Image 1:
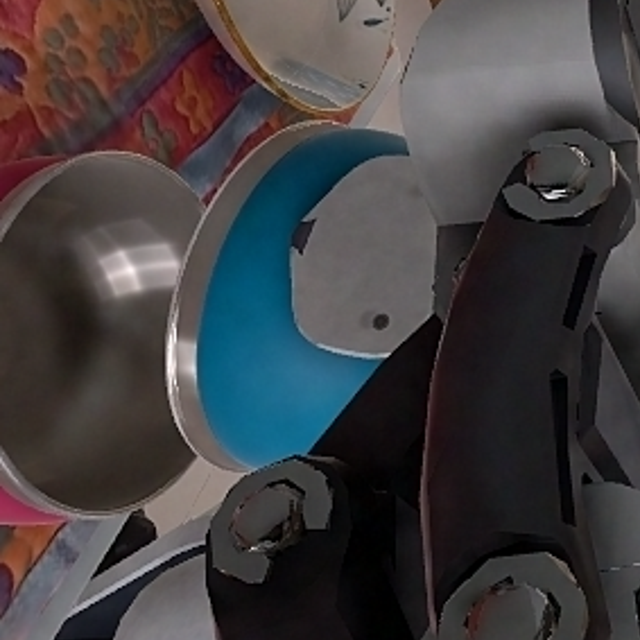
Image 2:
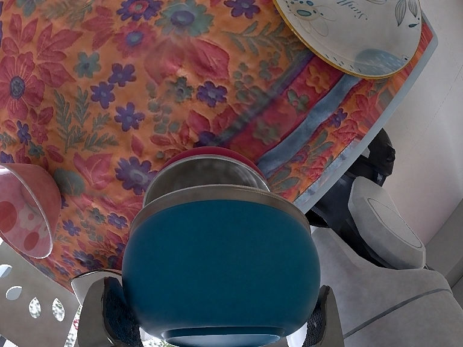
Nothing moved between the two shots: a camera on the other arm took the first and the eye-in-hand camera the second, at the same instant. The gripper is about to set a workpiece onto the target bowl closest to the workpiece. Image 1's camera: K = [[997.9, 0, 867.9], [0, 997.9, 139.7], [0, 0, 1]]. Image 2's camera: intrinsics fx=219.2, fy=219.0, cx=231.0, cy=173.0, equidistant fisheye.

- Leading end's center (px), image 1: (296, 291)
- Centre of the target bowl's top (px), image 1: (129, 328)
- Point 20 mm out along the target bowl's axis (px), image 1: (189, 322)
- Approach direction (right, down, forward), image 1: [-1.00, 0.09, -0.02]
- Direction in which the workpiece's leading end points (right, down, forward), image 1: [-0.99, -0.14, 0.05]
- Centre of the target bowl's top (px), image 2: (209, 221)
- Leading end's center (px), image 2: (220, 253)
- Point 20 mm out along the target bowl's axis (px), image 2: (208, 235)
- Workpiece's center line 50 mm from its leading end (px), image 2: (222, 325)
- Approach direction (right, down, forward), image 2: [-0.06, -0.39, 0.92]
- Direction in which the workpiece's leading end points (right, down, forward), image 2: [-0.05, -0.60, 0.80]
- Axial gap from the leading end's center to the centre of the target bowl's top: 50.4 mm
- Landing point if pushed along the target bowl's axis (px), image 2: (219, 212)
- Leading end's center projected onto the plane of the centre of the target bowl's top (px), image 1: (151, 304)

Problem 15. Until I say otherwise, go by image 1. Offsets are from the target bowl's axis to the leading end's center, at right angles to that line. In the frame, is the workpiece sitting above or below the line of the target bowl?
Above

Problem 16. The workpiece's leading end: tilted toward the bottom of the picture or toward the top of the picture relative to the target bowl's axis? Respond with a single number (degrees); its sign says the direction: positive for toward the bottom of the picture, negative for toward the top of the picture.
-14

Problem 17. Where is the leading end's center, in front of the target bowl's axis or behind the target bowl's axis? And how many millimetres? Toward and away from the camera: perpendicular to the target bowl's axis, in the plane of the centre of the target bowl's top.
Behind, 10.6 mm

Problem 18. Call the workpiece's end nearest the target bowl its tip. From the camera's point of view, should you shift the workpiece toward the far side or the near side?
The near side
